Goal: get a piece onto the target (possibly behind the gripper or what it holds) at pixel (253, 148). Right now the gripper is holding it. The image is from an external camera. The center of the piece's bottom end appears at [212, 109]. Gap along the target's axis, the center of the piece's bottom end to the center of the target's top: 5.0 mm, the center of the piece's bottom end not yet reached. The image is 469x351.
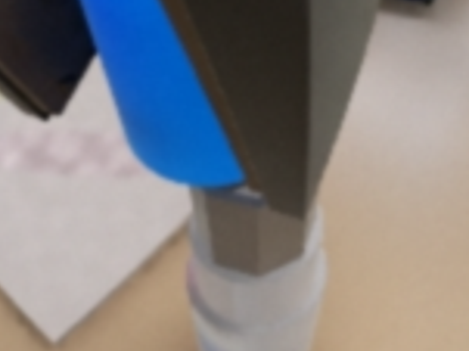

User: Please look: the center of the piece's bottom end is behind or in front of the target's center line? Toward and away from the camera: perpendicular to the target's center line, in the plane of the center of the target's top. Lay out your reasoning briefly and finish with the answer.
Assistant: Lower end at [212, 109], target at [253, 148]
Gap along the axis ≈ 5.0 mm
Pushed straight on, it lands at [215, 133]
Its miss has a component of 18.5 px away from the viewer
Scale that way ≈ 5.69 px/mm
Offset = 18.5 / 5.69 = 3.3 mm
=> behind
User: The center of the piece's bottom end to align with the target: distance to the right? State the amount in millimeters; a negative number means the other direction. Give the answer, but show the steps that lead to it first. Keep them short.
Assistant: Lower end at [212, 109], target at [253, 148]
Gap along the axis ≈ 5.0 mm
Pushed straight on, it lands at [215, 133]
Its miss has a component of 37.2 px to the left
Scale that way ≈ 7.35 px/mm
Offset = 37.2 / 7.35 = 5.1 mm
=> 5.1
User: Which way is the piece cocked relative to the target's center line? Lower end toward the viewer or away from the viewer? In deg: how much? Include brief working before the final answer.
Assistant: If it were straight, the piece would be seen about 43° from end-on
It's seen about 38° from end-on
Its rear end leans 43 - 38 = 5° toward the viewer, so its lower end points away from the viewer
=> 5° away
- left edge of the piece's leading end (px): [123, 118]
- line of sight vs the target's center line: 39°
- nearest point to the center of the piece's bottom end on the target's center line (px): [252, 124]
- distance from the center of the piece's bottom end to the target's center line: 6.0 mm
